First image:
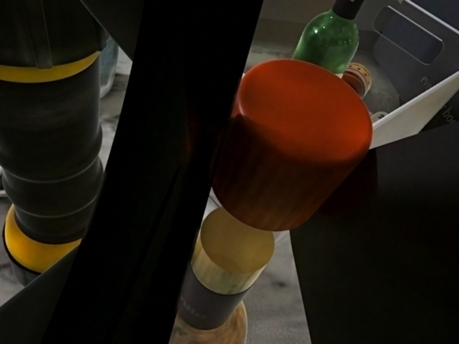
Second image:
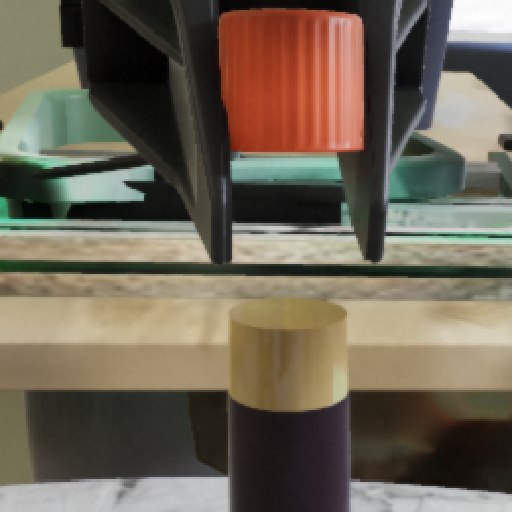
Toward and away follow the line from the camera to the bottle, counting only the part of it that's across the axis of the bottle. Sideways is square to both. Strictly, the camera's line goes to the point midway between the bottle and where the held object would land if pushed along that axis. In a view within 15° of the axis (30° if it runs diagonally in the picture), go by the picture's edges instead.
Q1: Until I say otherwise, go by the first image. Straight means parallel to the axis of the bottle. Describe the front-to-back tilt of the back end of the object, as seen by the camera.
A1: Leaning toward the camera
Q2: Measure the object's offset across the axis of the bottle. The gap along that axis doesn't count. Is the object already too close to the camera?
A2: Yes
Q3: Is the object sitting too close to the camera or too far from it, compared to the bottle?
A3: Too close
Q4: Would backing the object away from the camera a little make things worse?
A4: No
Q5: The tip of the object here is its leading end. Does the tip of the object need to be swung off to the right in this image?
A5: Yes.
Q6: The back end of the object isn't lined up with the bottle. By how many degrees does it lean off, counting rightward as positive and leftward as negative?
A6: +2.2°
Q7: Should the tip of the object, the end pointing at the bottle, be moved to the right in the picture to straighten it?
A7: Yes
